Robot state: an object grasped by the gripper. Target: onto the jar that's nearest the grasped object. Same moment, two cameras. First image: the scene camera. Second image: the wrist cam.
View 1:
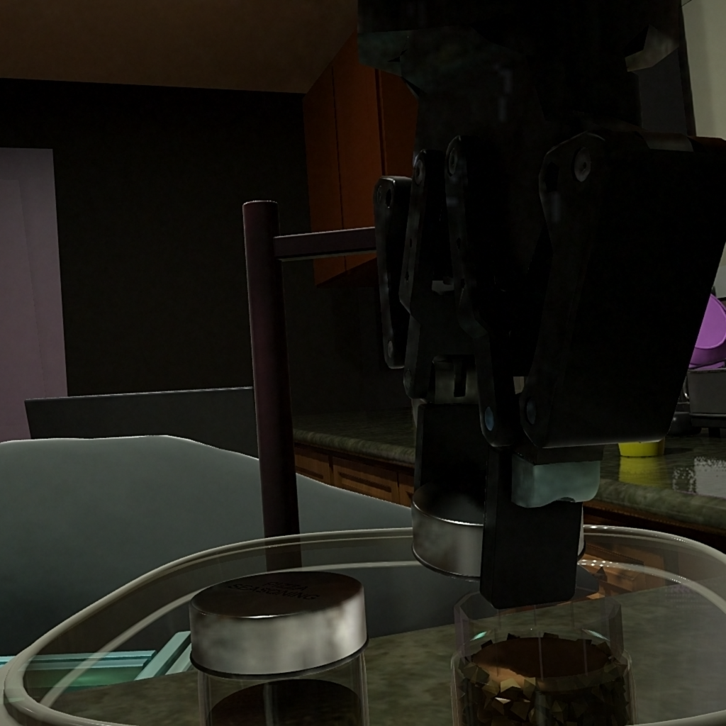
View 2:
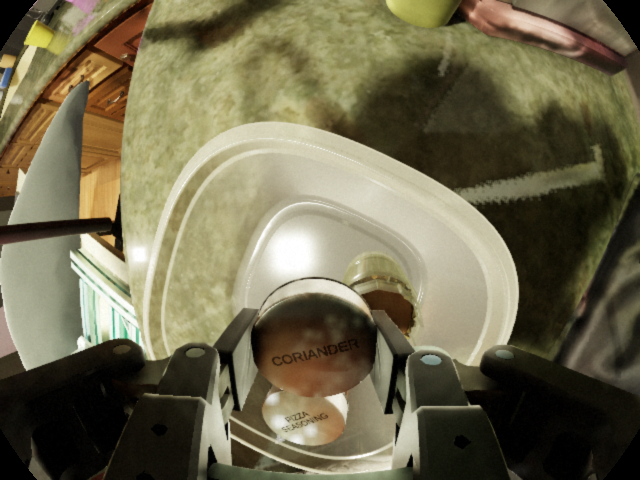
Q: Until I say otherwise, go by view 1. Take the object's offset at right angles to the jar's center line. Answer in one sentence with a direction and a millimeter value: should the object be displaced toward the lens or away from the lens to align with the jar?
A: It should be displaced 23 mm toward the lens.
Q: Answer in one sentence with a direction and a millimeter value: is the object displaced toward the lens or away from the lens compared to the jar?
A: It is displaced 23 mm away from the lens.
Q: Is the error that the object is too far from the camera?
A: Yes
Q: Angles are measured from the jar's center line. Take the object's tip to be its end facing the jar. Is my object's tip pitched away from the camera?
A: Yes.
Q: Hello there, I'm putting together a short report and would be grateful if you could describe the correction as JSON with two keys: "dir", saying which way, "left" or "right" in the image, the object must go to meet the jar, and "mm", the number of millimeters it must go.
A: {"dir": "right", "mm": 8}
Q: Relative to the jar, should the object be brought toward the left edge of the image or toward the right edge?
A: It should be brought toward the right edge.
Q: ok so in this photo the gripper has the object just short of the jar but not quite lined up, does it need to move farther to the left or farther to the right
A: farther to the right
